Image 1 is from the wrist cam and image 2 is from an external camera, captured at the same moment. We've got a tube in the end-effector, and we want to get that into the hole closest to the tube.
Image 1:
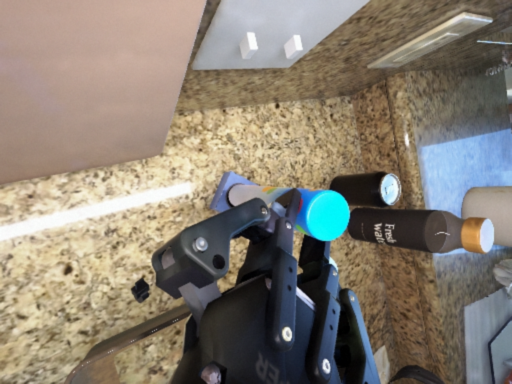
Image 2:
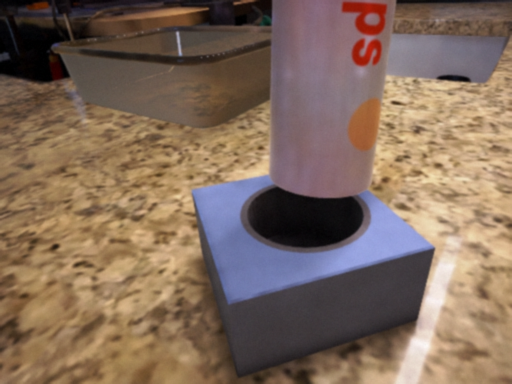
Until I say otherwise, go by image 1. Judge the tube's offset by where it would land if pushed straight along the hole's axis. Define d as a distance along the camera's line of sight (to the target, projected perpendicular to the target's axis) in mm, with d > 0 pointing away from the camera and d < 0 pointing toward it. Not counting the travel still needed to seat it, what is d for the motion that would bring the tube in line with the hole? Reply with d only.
5
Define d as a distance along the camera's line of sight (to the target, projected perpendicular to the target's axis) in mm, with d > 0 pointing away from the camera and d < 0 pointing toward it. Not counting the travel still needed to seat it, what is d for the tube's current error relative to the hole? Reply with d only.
-5
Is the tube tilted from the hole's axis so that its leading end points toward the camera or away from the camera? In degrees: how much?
away, 9 degrees
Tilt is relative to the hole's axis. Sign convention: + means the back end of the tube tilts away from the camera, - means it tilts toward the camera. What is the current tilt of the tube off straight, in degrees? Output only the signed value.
-9
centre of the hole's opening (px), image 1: (239,197)
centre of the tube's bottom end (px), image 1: (239,195)
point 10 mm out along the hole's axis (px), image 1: (241,197)
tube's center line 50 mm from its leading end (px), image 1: (249,197)
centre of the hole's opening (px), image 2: (304,211)
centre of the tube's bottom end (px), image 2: (319,179)
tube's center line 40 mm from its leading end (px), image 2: (330,55)
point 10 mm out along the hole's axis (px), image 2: (304,186)
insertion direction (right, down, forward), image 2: [0.05, 0.86, 0.51]
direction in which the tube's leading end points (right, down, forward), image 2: [-0.02, 0.92, 0.38]
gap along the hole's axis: 12 mm
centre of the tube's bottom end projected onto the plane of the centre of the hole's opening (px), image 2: (317,208)
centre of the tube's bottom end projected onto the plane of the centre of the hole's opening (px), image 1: (236,195)
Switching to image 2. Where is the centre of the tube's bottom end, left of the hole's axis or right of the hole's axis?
right
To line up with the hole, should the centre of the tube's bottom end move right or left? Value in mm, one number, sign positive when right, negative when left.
-5
